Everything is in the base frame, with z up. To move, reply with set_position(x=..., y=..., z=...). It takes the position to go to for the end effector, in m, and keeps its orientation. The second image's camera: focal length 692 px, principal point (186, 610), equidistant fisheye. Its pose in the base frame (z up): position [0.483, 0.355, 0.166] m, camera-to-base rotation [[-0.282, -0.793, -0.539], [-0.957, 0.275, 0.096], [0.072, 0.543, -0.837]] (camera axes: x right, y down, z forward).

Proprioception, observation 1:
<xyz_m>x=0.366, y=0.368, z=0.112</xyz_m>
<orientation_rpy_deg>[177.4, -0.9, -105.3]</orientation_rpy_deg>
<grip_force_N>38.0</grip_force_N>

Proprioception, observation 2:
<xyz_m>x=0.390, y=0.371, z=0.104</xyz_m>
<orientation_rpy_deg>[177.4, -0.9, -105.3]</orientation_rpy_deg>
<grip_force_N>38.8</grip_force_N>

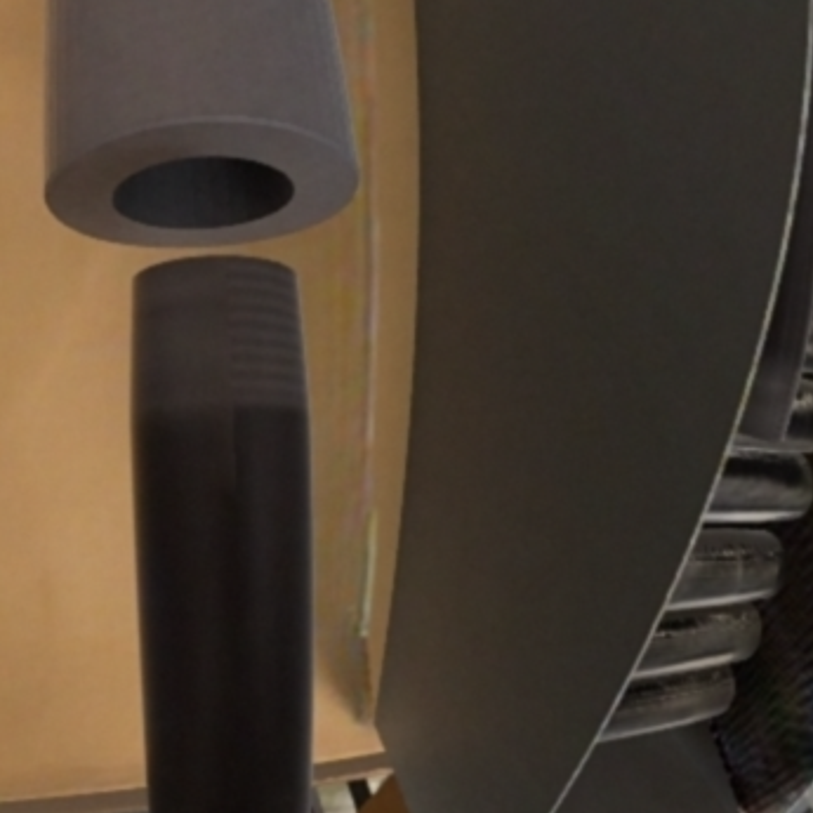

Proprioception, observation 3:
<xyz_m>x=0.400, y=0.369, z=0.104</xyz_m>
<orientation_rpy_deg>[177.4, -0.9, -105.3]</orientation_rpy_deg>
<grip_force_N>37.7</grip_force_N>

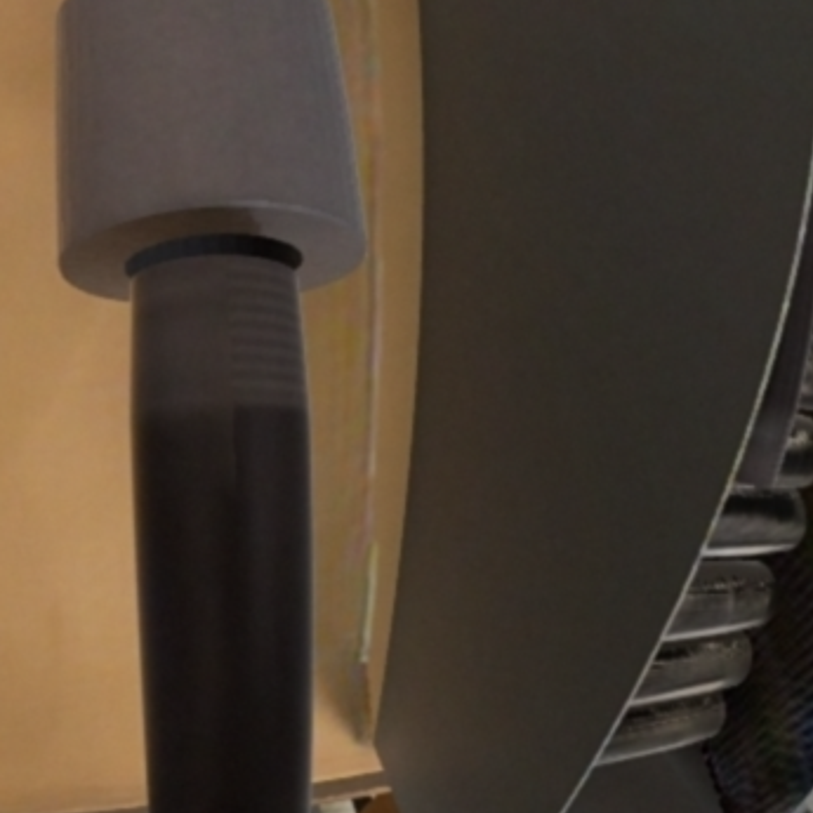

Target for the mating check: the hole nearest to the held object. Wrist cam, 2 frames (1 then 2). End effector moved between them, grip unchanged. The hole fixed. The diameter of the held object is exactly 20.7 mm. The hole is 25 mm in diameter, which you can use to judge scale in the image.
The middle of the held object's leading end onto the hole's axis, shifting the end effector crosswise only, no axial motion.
set_position(x=0.393, y=0.369, z=0.090)
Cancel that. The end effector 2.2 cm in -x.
set_position(x=0.378, y=0.369, z=0.104)
